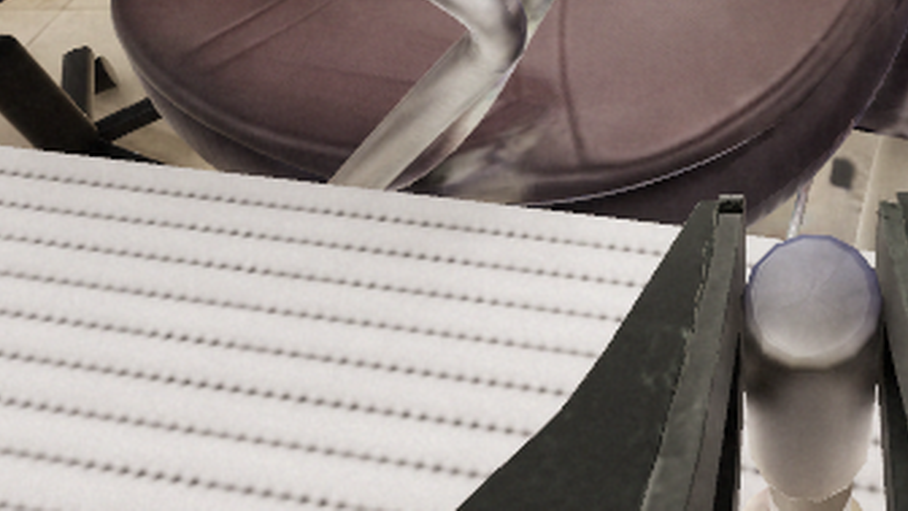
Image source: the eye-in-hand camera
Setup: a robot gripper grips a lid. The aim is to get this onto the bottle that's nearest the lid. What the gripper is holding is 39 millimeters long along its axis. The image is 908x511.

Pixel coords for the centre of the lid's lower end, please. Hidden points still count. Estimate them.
[809, 432]
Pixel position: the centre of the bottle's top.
[810, 475]
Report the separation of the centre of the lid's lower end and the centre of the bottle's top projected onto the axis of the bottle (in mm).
14 mm
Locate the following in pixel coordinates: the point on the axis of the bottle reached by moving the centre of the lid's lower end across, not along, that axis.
[810, 433]
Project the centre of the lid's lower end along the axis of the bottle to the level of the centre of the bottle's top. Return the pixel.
[809, 474]
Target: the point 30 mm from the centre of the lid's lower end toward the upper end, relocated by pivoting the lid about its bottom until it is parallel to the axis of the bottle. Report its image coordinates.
[809, 315]
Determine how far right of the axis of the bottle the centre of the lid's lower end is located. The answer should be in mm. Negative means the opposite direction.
0
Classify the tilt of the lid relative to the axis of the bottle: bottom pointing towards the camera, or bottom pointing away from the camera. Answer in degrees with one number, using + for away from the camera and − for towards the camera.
+3
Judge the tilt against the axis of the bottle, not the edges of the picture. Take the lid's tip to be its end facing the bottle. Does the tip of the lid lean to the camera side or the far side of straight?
It leans to the far side, by 3°.
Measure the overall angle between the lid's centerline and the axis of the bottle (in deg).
3°
